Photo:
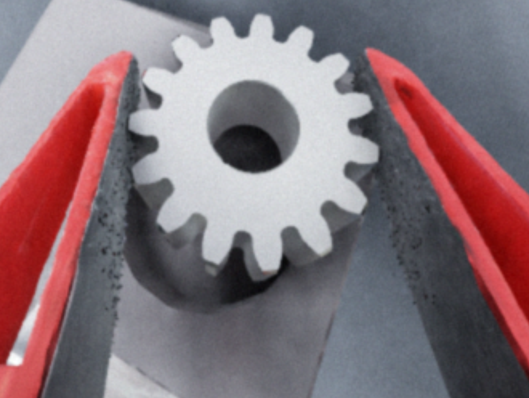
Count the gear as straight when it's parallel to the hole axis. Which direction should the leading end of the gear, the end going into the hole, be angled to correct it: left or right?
right

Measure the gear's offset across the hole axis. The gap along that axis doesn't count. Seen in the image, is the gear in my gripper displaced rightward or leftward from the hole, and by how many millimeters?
Rightward, 10 mm

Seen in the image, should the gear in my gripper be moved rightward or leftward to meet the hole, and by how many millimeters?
Leftward, 10 mm

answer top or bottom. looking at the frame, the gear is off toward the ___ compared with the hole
top

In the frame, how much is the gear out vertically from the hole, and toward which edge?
6 mm, toward the top edge

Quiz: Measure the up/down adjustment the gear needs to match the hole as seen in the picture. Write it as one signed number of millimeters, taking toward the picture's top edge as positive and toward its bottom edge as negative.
-6 mm

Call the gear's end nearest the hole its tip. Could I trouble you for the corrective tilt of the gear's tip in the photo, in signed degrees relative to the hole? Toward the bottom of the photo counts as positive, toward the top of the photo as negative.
-7°

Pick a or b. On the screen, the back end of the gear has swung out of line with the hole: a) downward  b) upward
b

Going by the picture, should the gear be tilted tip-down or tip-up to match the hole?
tip-up
